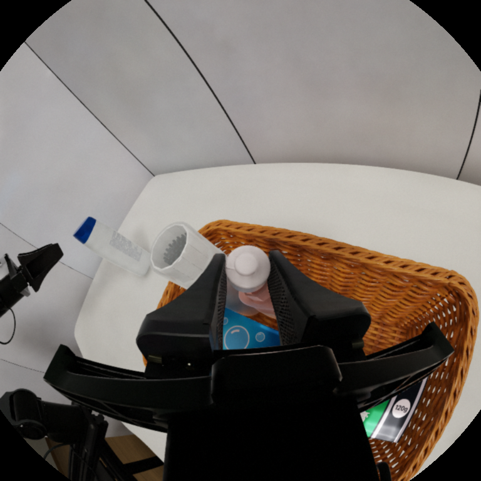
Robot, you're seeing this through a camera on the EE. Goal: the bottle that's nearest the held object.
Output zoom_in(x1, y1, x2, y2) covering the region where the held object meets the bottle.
zoom_in(190, 220, 290, 320)
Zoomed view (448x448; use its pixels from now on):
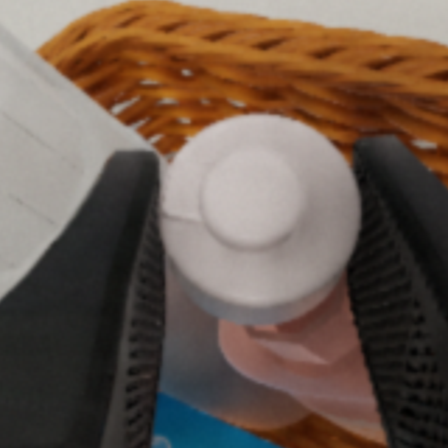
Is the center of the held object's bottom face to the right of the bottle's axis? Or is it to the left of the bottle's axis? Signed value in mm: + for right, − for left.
0.3
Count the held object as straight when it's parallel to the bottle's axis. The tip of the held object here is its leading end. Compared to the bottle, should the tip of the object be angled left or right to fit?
Right.
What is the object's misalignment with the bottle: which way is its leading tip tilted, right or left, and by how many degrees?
Left, 25 degrees
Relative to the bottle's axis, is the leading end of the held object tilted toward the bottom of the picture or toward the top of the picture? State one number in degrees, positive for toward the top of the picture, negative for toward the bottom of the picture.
7
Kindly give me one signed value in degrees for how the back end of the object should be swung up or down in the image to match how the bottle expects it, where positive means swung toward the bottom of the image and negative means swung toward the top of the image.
-7°
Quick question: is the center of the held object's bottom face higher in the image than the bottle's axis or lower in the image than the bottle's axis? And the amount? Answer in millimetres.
2.6 mm higher
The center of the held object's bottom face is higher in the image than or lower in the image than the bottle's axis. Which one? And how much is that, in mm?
2.6 mm higher
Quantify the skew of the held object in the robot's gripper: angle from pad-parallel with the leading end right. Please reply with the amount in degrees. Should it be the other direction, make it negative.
1
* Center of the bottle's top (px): (287, 280)
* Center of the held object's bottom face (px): (257, 237)
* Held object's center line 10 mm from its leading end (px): (258, 216)
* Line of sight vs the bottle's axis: 29°
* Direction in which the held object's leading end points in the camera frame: [0.01, 0.42, 0.91]
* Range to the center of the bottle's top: 13.4 cm
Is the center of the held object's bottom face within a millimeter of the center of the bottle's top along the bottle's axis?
No
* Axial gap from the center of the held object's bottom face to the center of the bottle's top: 11.4 mm
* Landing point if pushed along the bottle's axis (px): (289, 263)
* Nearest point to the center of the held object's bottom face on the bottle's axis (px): (255, 254)
